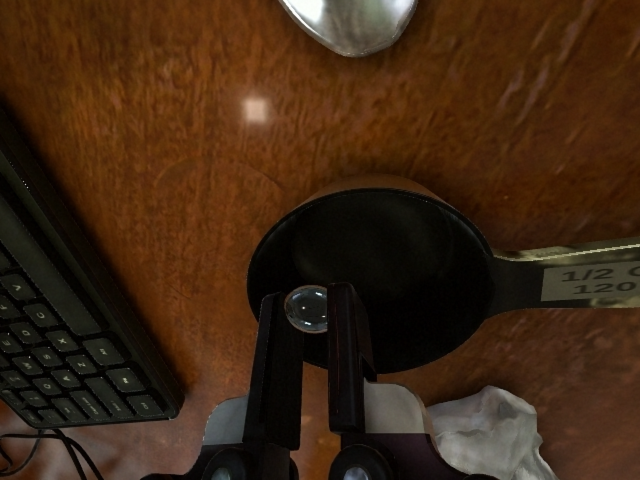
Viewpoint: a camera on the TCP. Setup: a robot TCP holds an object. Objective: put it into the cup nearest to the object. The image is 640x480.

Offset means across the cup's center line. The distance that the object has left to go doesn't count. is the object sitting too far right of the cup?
no
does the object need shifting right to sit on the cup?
yes
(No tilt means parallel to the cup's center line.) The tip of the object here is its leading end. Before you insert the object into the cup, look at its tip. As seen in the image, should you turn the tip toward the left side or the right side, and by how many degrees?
The right side, 5 degrees
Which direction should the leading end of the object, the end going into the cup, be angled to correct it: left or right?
right
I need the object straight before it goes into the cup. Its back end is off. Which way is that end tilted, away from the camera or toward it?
Away from the camera.
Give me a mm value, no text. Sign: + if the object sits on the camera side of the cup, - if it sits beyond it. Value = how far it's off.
3.9
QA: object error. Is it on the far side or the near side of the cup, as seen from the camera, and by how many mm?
Near side, 3.9 mm
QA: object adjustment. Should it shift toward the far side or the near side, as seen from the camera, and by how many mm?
Far side, 3.9 mm
